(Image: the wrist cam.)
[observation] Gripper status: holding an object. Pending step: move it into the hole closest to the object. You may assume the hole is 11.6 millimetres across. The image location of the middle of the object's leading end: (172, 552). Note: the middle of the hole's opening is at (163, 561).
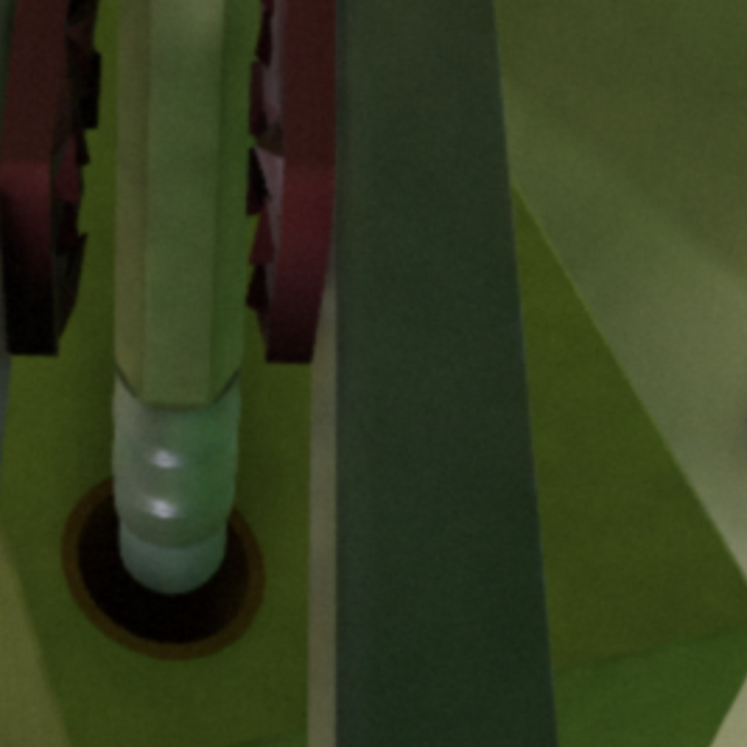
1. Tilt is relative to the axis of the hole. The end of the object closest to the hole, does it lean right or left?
It leans right.
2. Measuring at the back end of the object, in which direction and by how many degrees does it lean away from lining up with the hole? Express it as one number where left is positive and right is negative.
+12°
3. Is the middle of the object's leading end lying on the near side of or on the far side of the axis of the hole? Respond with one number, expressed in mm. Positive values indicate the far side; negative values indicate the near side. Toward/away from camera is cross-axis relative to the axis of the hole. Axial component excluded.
0.3
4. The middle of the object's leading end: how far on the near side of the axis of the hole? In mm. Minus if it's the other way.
-0.3
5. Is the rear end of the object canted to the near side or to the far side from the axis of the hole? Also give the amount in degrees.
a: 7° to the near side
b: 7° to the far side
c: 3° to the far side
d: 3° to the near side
d
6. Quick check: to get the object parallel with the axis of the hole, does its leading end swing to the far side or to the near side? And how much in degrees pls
3° to the near side
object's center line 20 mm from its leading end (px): (178, 336)
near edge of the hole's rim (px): (137, 636)
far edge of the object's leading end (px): (186, 507)
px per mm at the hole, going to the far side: 13.1
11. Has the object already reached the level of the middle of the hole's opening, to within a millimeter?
yes
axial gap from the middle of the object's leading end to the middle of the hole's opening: 0.7 mm
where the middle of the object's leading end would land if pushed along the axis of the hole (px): (169, 559)
